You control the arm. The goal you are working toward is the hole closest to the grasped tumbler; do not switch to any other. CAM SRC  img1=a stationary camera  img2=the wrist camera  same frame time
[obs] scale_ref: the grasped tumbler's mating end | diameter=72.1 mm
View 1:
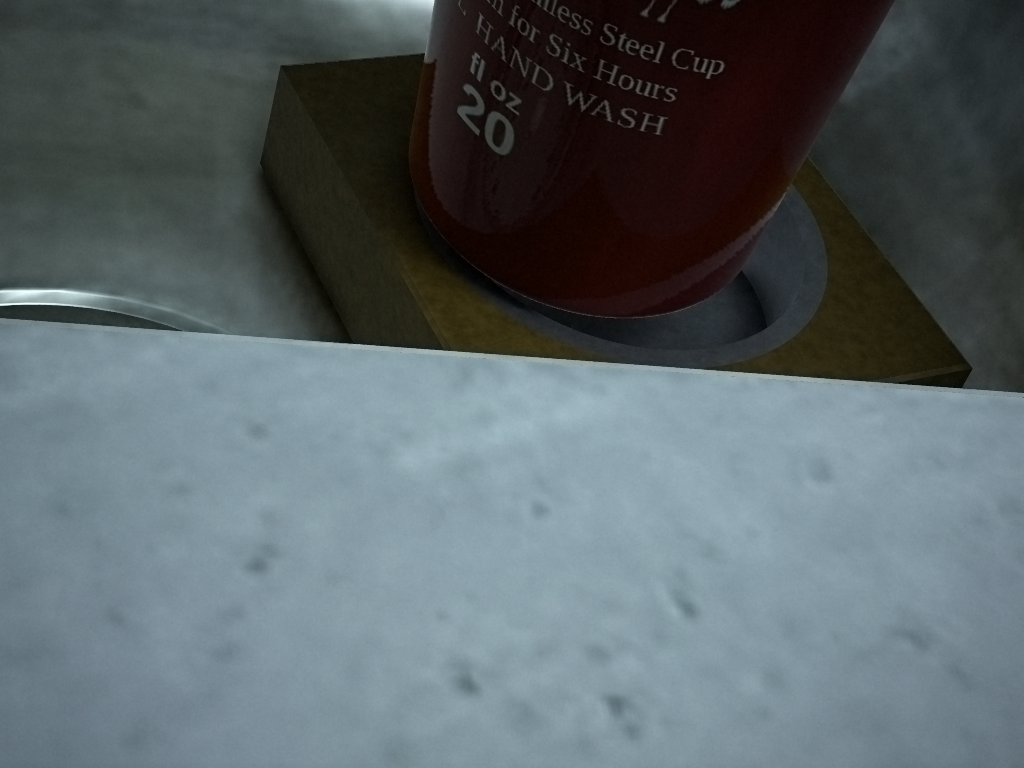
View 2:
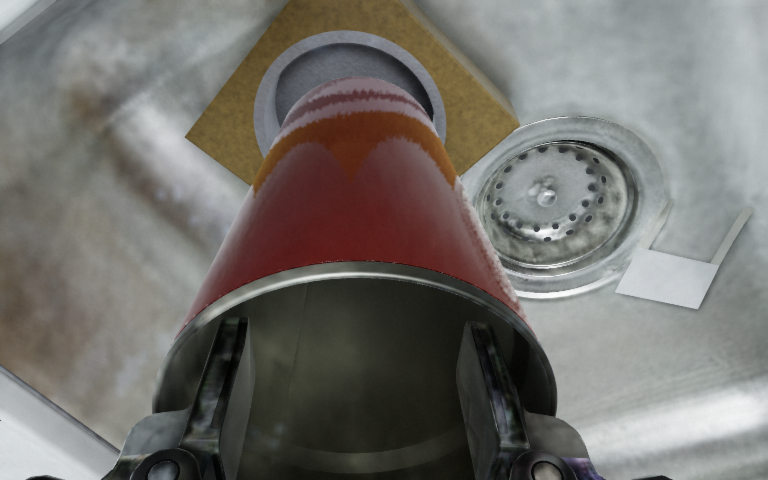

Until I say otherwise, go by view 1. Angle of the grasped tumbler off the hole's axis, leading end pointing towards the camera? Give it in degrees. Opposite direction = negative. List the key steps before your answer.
If it were straight, the grasped tumbler would be seen about 53° from end-on
It's seen about 48° from end-on
Its back end leans 53 - 48 = 5° closer to the camera, so its leading end points farther from the camera
So: -5

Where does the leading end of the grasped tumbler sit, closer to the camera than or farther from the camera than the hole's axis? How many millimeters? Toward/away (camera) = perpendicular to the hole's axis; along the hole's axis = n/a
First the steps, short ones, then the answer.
View 1: leading end at (583, 187), hole at (623, 214)
View 2: leading end at (358, 154), hole at (349, 130)
Let g be the gap along the axis, d the offset away from view 1's camera, and s the offset to the right in view 1
s ≈ -9.1 mm
In view 1 it looks 2.1 mm out along the axis: 0.79 g + 0.61 d + 0.01 s = 2.1
In view 2 it looks 6.1 mm across the axis (right is positive): -0.93 d - 0.37 s = 6.1
Solving: g = 5.0 mm, d = -2.9 mm
So: Closer, 2.9 mm

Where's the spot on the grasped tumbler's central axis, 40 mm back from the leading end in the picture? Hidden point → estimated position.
(639, 31)

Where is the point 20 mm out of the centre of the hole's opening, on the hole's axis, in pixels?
(652, 135)

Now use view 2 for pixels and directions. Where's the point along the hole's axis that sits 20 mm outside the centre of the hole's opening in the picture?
(344, 150)

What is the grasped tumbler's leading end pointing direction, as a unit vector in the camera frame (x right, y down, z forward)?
[-0.04, -0.56, 0.83]

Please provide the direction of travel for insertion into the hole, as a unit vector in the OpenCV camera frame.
[0.04, -0.58, 0.82]

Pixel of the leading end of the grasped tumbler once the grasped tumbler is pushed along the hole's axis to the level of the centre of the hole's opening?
(359, 149)

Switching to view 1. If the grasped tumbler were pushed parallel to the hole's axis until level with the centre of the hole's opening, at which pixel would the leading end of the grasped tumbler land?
(576, 207)

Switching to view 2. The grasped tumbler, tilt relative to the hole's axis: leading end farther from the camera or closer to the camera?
Farther

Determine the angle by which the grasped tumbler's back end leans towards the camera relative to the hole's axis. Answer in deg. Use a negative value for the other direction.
2
